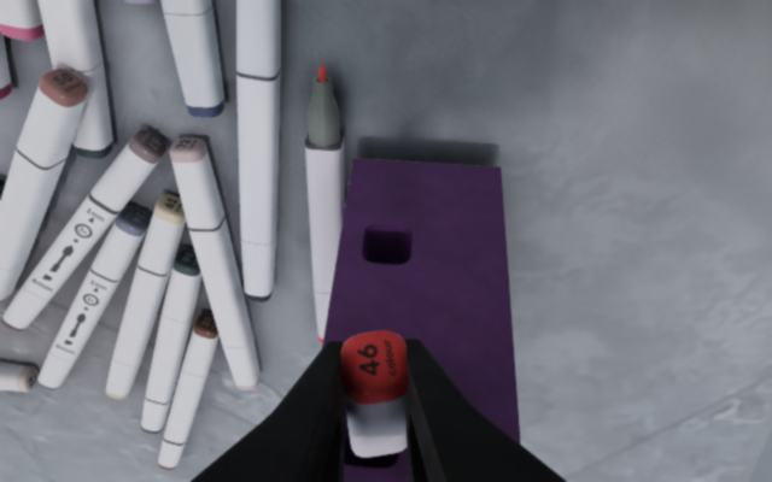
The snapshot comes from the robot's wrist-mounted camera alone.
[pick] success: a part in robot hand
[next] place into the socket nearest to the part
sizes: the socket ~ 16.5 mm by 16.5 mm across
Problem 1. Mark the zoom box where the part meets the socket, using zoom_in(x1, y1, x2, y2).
zoom_in(300, 272, 510, 482)
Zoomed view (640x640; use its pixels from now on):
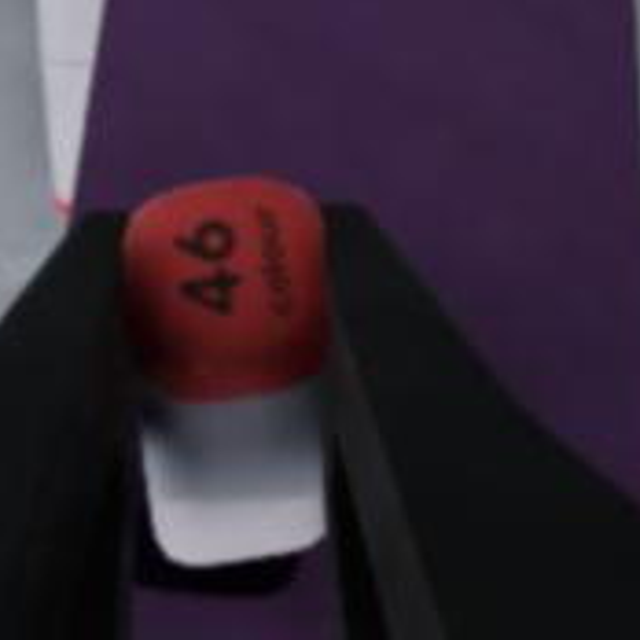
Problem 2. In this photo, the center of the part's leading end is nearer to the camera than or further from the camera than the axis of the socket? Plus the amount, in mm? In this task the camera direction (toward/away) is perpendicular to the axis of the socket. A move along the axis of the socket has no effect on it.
2 mm nearer
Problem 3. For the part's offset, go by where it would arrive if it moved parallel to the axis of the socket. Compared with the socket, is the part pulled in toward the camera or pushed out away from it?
Pulled in
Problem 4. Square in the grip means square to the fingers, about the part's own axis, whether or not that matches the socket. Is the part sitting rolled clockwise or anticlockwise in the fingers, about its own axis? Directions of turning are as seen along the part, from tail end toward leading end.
anticlockwise
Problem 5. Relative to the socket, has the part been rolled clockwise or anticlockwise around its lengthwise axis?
anticlockwise
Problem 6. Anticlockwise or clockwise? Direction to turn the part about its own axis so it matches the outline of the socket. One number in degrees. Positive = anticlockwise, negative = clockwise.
-13
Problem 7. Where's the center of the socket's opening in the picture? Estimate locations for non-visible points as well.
(210, 496)
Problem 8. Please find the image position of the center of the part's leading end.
(236, 467)
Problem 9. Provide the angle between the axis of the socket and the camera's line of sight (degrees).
18
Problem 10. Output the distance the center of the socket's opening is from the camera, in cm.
15.6 cm
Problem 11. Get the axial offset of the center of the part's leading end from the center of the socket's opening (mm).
14
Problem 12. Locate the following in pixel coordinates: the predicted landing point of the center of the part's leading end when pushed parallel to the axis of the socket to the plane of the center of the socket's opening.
(236, 524)
